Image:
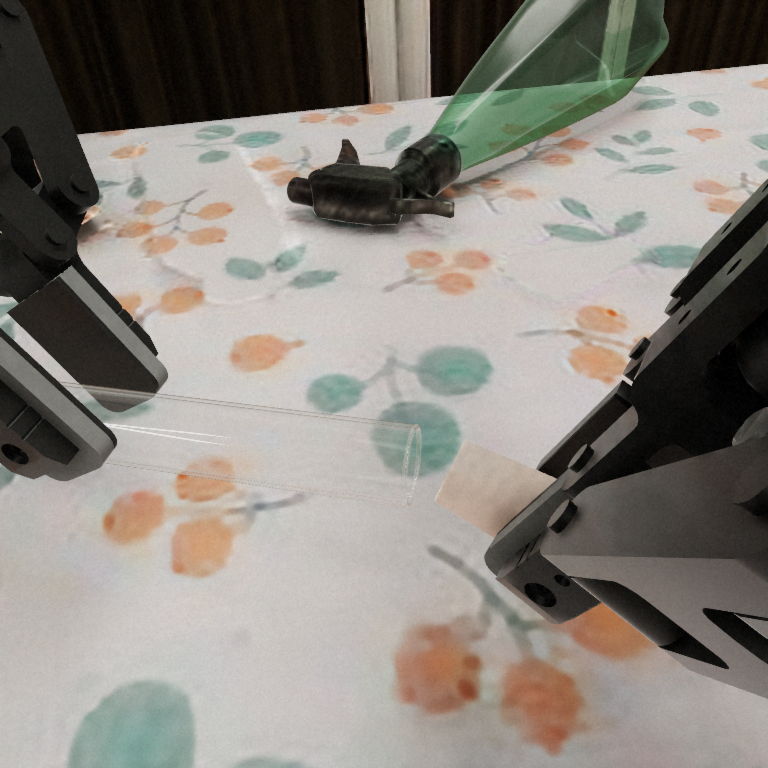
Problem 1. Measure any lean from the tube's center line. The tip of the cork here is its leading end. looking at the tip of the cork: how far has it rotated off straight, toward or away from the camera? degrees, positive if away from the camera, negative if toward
-5.3°

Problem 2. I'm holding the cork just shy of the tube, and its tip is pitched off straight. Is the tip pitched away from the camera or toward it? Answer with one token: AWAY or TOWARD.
TOWARD

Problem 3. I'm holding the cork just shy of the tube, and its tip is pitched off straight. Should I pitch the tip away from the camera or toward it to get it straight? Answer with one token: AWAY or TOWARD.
AWAY

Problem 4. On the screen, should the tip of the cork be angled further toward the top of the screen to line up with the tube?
No

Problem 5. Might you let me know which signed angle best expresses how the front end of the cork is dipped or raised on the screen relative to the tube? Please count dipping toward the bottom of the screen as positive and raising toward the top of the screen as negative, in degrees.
-19.9°

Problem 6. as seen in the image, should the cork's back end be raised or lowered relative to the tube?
it should be raised.
